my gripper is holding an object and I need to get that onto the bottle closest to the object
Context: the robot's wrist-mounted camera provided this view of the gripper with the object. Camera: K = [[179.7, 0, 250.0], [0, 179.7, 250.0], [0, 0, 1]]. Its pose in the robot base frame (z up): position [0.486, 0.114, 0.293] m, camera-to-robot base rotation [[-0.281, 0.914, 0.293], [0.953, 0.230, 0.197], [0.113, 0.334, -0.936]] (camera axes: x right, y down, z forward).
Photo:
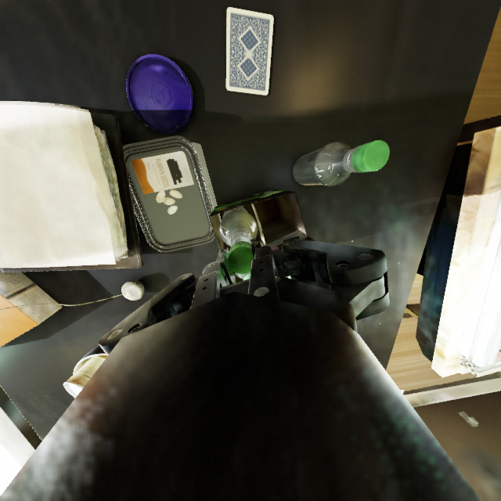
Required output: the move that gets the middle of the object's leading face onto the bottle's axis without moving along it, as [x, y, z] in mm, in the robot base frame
[-4.3, -0.9, 0.0]

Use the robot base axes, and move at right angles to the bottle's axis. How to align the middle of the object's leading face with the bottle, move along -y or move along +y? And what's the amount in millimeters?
-y, 1 mm

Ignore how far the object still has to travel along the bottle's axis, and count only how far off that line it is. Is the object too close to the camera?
No.

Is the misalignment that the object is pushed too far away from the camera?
Yes

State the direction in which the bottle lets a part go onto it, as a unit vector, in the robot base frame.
[0.00, 0.00, -1.00]

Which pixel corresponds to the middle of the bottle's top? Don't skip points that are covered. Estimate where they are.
(242, 245)

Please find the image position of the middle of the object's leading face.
(242, 253)

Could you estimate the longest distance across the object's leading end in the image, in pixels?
27 px

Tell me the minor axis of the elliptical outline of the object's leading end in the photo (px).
25 px

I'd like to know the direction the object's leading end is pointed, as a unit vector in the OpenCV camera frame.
[-0.06, -0.35, 0.94]

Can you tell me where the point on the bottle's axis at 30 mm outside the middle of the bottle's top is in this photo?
(244, 257)

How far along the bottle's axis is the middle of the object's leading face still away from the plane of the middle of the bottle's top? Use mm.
Can't tell exactly at this size: probably 0 to 15 mm. A closer look would settle it.

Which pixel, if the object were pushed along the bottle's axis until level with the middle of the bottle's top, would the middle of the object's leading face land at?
(241, 250)
